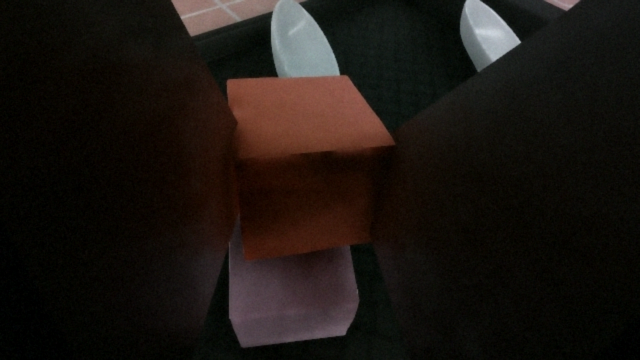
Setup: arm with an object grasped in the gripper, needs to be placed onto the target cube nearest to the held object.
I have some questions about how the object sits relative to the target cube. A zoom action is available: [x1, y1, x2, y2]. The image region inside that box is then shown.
[140, 20, 480, 360]
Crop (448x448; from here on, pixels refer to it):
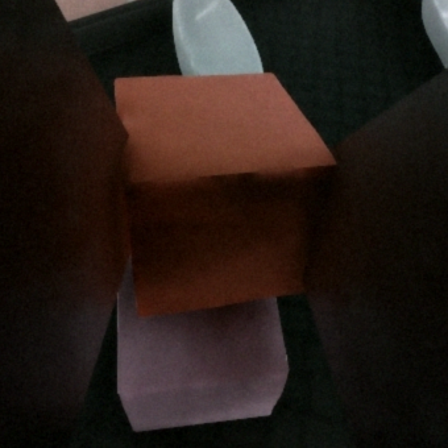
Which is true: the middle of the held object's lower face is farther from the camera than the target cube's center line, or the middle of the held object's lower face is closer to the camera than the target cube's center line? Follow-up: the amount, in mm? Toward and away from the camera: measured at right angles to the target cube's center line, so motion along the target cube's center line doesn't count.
farther, 12.5 mm
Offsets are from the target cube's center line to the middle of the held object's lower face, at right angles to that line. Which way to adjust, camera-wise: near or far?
Near.
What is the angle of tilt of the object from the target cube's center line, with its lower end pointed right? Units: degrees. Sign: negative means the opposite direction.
-1
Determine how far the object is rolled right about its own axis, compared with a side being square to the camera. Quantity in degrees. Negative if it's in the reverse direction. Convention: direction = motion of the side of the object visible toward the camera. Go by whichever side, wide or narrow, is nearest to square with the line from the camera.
13
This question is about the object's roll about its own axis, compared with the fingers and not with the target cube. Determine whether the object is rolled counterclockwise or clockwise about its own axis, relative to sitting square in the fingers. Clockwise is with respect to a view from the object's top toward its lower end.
counterclockwise
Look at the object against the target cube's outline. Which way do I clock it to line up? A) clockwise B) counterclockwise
A
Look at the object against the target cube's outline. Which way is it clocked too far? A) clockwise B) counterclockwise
B
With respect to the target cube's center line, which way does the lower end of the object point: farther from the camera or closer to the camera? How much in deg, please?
closer, 14°
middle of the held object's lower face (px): (208, 242)
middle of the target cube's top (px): (197, 304)
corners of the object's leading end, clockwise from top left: (126, 199), (258, 187), (308, 294), (137, 320)
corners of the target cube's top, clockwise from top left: (116, 243), (263, 232), (292, 375), (113, 397)
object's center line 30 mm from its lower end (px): (213, 121)
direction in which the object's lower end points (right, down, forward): [-0.07, 0.77, 0.63]
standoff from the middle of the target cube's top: 5.0 mm
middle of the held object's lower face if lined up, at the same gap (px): (197, 293)
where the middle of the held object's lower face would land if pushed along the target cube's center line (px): (208, 254)
